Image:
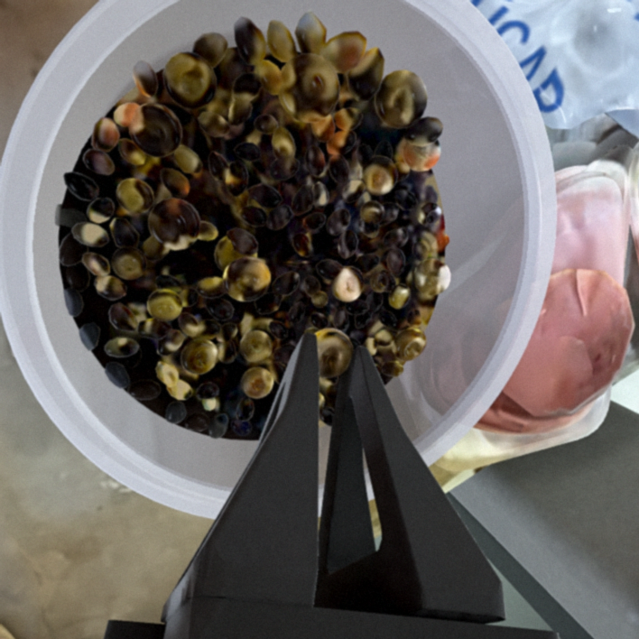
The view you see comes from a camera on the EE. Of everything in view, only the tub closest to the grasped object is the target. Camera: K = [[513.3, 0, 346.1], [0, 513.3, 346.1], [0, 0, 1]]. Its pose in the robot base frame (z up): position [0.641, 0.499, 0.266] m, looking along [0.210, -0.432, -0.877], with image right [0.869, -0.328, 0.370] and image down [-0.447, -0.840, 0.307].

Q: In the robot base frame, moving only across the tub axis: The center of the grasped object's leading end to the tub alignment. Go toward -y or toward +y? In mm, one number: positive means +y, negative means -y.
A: 12.3
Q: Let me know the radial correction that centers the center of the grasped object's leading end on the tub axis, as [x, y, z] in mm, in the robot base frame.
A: [15.8, 12.3, 0.0]
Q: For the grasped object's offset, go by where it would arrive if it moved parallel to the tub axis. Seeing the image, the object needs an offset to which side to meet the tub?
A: The right
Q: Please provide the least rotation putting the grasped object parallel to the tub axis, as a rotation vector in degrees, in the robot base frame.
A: [-2, 2, 0]
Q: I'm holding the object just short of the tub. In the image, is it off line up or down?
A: down
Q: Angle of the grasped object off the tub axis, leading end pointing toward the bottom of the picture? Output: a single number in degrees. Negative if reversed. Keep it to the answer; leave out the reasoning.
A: -3
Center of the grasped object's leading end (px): [325, 349]
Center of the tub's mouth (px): [329, 276]
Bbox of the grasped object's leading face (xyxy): [302, 326, 347, 371]
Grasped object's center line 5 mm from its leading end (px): [330, 355]
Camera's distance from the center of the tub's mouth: 17.9 cm
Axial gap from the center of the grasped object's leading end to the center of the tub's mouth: 24.5 mm
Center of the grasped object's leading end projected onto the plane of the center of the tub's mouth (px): [302, 327]
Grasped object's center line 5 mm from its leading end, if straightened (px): [331, 354]
